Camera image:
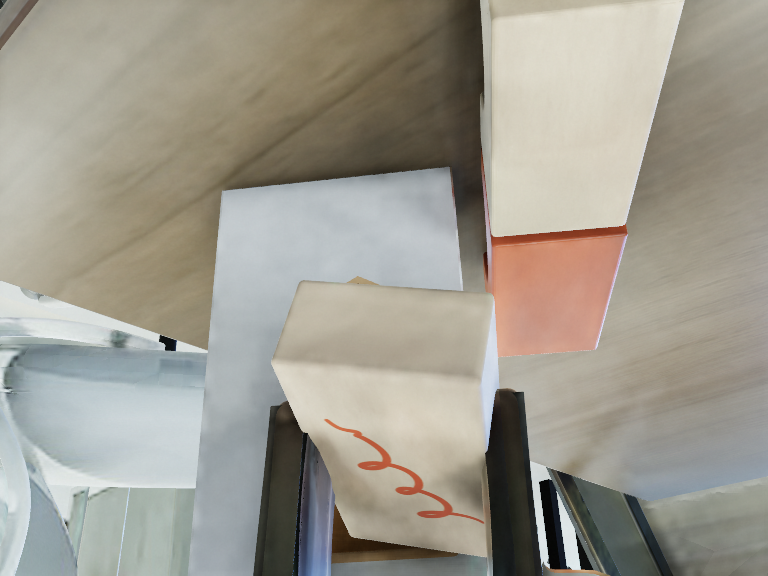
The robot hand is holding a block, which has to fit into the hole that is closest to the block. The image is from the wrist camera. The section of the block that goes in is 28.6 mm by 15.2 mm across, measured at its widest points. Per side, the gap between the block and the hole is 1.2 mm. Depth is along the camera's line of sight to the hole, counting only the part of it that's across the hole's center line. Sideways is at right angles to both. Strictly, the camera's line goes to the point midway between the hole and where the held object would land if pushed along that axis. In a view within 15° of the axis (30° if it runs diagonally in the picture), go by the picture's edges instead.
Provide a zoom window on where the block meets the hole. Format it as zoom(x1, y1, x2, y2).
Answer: zoom(170, 116, 630, 576)
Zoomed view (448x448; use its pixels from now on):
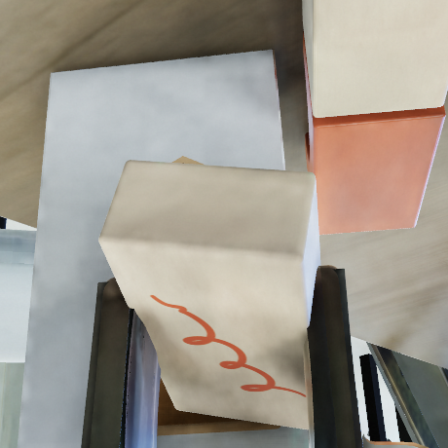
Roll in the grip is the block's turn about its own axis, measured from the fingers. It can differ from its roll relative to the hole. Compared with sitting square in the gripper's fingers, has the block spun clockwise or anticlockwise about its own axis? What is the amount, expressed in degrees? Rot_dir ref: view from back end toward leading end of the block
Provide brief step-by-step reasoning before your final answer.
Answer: Across its leading end, its midline runs from (182, 375) to (323, 394)
Square in the fingers, that would run from (181, 387) to (323, 381)
So it's rolled about 11° clockwise
Final answer: 11° clockwise
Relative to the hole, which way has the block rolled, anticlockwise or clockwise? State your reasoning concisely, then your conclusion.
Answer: Across its leading end, its midline runs from (182, 375) to (323, 394)
Matched to the hole, that would run from (181, 389) to (323, 379)
So it's rolled about 12° clockwise
Final answer: Clockwise
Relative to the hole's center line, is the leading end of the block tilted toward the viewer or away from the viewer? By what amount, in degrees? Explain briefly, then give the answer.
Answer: If it were straight, the block would be seen about 14° from end-on
It's seen about 24° from end-on
Its back end leans 24 - 14 = 10° away from the viewer, so its leading end points toward the viewer
Final answer: 10° toward
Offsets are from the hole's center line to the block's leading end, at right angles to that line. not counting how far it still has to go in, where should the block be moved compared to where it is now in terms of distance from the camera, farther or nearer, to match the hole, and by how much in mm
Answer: farther, 7.8 mm
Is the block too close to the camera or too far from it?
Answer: Too close
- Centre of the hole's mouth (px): (186, 379)
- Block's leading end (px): (251, 384)
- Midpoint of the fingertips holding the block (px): (224, 294)
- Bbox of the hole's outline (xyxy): [111, 332, 264, 428]
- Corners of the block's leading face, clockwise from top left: (190, 341), (327, 358), (318, 432), (174, 411)
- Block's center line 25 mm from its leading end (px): (236, 325)
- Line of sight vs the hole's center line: 17°
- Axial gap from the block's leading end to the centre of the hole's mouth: 2.9 mm
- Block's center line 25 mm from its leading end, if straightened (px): (239, 349)
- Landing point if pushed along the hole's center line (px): (252, 388)
